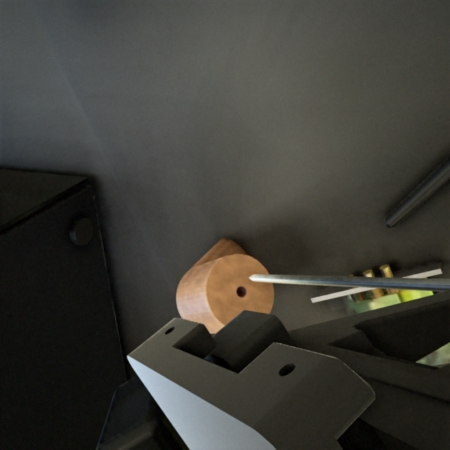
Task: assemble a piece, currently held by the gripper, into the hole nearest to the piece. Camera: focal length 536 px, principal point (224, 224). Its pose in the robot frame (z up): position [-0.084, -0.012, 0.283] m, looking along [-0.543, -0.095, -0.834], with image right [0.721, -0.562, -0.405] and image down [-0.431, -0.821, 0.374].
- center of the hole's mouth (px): (241, 291)
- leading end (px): (249, 277)
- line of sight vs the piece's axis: 28 deg
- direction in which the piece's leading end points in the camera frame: [-0.43, 0.07, 0.90]
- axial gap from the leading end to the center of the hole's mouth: 13.4 mm
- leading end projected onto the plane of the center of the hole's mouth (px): (238, 280)
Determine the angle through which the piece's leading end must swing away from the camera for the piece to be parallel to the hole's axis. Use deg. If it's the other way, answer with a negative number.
-3
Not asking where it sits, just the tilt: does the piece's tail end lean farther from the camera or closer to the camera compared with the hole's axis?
closer
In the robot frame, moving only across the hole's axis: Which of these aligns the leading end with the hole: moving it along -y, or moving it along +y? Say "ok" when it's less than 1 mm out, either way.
-y
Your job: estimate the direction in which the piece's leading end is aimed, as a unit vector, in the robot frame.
[-0.83, 0.10, -0.55]
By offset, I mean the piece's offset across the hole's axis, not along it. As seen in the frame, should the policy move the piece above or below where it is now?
Below
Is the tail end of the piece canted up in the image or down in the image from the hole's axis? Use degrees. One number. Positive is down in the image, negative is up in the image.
8
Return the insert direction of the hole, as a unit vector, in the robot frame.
[-0.88, 0.00, -0.47]
